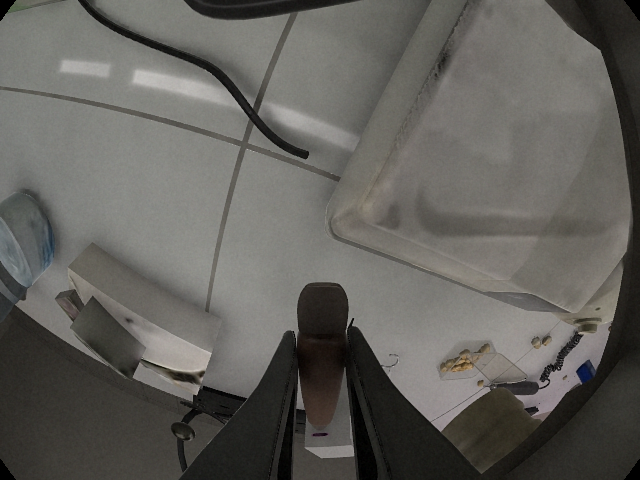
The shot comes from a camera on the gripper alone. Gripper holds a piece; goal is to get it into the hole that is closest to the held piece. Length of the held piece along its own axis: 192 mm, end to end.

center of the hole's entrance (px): [320, 434]
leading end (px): [319, 430]
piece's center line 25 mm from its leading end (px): [319, 424]
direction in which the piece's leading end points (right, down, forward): [-0.01, 0.78, 0.62]
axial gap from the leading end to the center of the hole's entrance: 5.1 mm
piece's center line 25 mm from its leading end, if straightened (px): [310, 421]
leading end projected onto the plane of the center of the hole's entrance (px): [321, 431]
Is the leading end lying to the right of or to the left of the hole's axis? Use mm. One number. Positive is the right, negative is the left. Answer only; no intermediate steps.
1.0
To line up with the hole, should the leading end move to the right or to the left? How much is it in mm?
1.0 mm left
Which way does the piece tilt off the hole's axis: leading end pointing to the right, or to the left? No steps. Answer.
left
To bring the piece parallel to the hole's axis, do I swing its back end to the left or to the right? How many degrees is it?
17° left
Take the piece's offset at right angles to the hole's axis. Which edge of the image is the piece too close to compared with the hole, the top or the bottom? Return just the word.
top
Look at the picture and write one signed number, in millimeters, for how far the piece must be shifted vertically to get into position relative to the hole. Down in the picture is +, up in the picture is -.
+2.8 mm
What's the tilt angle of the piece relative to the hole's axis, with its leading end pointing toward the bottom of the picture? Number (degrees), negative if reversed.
-6
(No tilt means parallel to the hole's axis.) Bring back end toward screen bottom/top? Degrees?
Toward screen top, 6°
